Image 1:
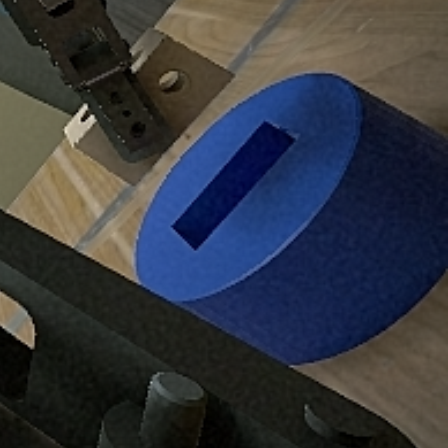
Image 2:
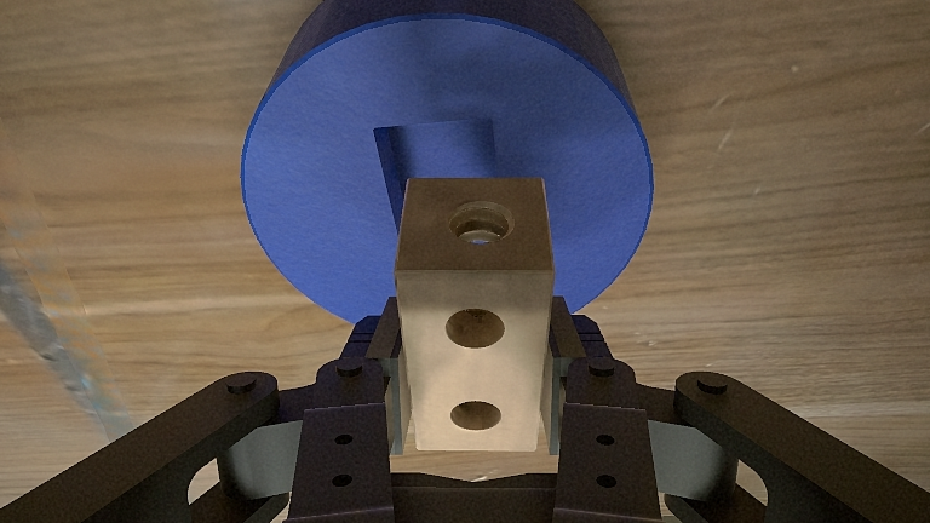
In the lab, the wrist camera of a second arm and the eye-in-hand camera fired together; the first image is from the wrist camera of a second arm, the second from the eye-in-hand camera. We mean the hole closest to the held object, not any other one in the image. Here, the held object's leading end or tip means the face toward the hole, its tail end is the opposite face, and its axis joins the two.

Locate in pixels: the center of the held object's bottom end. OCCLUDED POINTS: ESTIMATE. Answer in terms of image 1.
(174, 124)
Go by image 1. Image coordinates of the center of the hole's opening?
(230, 184)
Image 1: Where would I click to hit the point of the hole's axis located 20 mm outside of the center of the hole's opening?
(188, 158)
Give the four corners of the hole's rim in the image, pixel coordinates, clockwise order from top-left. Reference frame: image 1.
(264, 120), (300, 134), (195, 251), (170, 226)
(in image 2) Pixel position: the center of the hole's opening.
(446, 215)
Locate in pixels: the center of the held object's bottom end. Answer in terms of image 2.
(476, 277)
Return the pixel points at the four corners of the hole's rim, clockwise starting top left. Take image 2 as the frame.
(372, 128), (492, 117), (507, 286), (411, 293)
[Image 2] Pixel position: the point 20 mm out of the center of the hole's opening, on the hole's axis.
(444, 260)
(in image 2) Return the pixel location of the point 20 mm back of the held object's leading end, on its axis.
(475, 339)
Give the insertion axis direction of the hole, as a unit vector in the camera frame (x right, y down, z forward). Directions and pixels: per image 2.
[0.02, -0.68, 0.73]
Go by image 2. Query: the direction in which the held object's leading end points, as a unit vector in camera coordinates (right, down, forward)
[0.02, -0.68, 0.74]
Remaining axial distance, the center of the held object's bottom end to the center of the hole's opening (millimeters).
37.0 mm
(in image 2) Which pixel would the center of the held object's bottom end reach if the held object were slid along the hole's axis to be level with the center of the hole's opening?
(476, 188)
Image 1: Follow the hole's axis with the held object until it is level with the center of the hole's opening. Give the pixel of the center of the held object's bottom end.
(255, 173)
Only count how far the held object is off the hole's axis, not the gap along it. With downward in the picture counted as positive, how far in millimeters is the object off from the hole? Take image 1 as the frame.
-9.1 mm
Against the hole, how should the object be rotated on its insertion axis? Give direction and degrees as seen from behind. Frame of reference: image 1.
Anticlockwise 5.2°
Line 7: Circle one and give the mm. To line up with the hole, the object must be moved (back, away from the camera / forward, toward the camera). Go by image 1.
Back, away from the camera, 9.9 mm
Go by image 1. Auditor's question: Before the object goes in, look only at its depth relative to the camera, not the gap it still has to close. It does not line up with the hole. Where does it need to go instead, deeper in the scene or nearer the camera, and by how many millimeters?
Deeper in the scene, 9.9 mm
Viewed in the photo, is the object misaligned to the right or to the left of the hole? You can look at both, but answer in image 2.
Right
